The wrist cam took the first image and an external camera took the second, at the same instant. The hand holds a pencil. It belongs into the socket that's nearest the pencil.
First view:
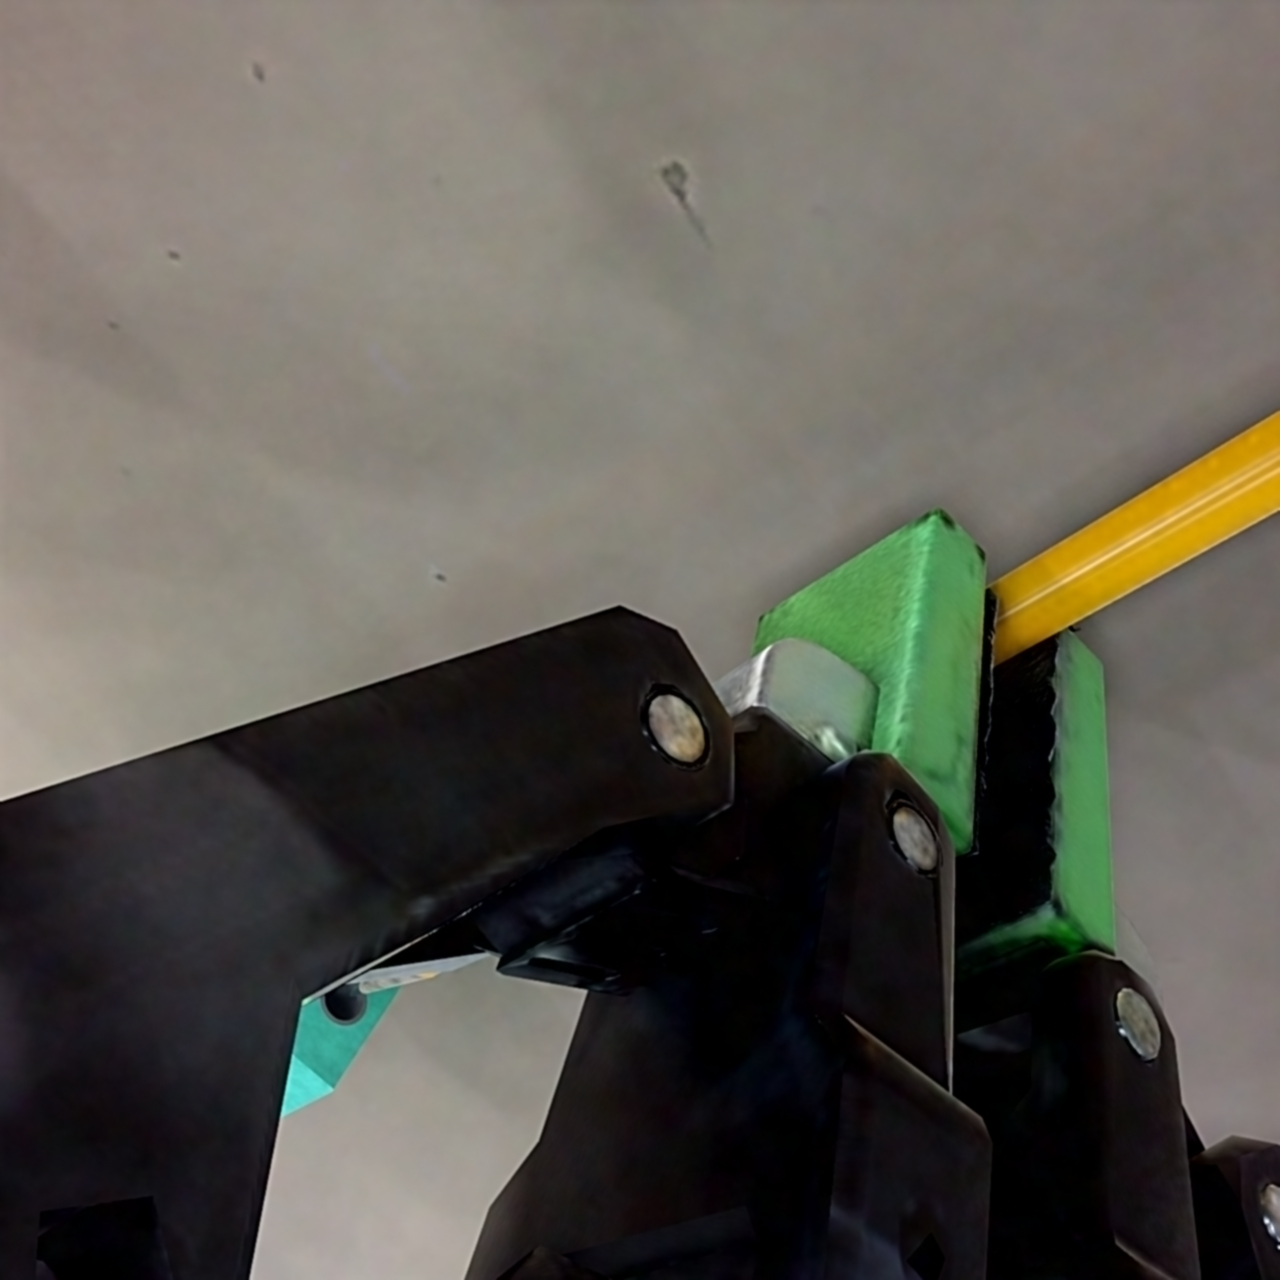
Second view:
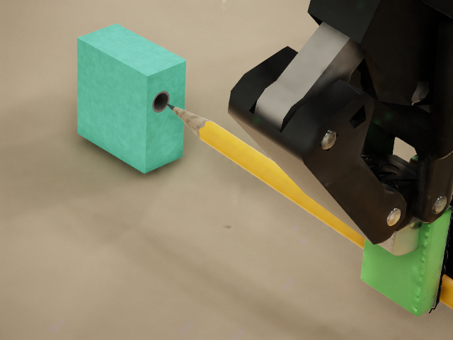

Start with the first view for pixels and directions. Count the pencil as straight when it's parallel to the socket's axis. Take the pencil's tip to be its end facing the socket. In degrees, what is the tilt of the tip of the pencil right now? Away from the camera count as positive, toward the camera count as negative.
-4°

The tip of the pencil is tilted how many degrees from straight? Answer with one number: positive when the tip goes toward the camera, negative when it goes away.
+4°
